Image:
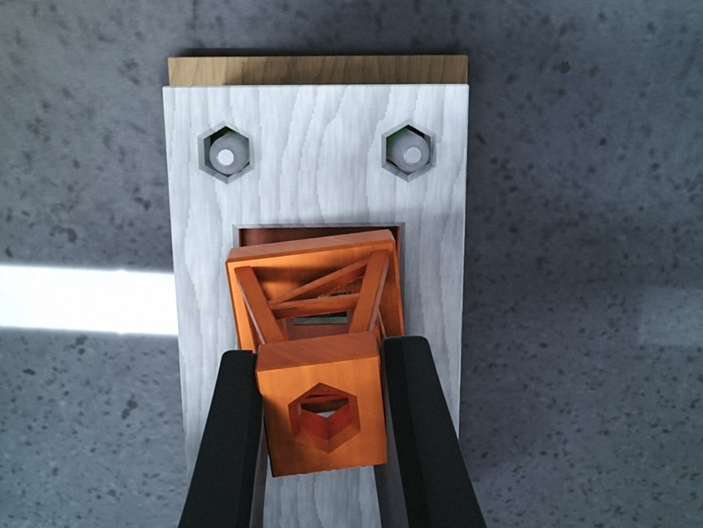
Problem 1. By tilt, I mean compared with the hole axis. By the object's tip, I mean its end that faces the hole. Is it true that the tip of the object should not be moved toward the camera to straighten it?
Yes
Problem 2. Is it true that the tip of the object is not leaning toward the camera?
No
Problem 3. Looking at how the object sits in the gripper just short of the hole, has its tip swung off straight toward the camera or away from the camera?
Its tip has swung 3° toward the camera.
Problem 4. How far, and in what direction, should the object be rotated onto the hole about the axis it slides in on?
6 degrees clockwise
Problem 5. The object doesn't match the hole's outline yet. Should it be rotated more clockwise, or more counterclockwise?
It should be rotated more clockwise.
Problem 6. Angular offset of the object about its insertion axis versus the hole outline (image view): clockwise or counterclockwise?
counterclockwise
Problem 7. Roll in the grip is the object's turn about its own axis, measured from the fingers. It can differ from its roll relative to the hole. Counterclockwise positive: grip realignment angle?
-7°
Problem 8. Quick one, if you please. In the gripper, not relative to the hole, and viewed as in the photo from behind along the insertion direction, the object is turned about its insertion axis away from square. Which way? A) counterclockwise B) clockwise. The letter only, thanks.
A
